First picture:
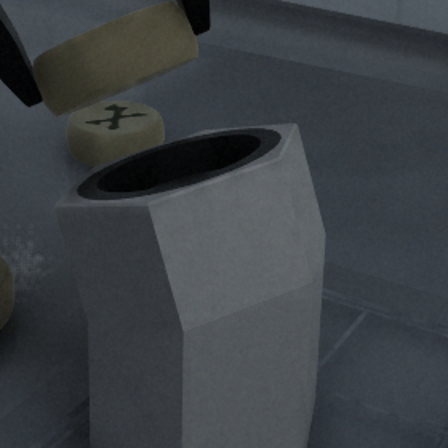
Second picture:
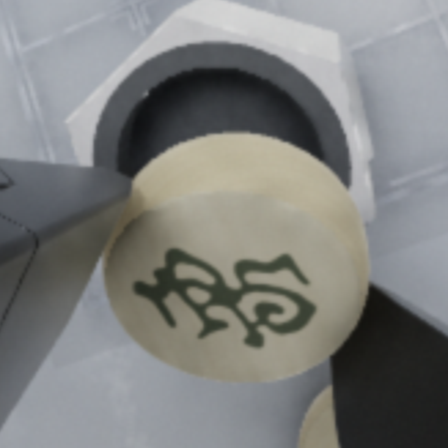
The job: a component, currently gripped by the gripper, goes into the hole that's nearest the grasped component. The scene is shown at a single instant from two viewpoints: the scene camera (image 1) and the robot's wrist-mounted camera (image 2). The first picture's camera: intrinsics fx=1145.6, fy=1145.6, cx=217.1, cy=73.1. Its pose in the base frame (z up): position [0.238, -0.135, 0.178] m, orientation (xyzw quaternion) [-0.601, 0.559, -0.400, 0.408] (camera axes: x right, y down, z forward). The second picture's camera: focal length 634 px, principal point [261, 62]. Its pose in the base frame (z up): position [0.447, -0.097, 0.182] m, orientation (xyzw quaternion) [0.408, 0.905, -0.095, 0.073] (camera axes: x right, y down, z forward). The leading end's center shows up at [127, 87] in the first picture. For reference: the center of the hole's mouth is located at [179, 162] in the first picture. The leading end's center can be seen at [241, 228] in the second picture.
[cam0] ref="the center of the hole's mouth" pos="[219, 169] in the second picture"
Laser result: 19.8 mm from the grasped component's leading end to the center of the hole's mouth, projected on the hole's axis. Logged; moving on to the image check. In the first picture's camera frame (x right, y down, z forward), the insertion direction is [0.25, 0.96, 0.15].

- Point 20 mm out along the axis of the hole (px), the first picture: [155, 77]
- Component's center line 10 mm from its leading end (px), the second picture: [234, 277]
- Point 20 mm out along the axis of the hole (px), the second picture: [196, 219]
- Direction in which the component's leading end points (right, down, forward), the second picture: [0.07, -0.42, 0.90]
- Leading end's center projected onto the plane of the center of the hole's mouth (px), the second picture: [256, 177]
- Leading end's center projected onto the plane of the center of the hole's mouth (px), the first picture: [151, 172]
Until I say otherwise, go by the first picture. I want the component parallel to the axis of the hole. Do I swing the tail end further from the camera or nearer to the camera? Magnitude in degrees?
Nearer, 10 degrees
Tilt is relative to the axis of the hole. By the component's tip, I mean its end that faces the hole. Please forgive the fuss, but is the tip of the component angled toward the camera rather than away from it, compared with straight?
Yes
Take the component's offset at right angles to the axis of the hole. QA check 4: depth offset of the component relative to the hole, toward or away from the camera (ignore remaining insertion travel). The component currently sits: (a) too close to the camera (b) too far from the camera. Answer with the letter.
a
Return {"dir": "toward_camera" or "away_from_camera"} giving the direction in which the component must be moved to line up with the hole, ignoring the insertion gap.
{"dir": "away_from_camera"}
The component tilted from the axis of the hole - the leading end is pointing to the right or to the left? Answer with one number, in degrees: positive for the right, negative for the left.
8
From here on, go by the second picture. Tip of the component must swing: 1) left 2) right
2
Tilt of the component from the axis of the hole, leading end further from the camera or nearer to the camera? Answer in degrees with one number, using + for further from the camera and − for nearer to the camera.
-11
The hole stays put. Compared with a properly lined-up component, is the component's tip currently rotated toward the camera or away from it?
The tip is rotated 11° toward the camera.
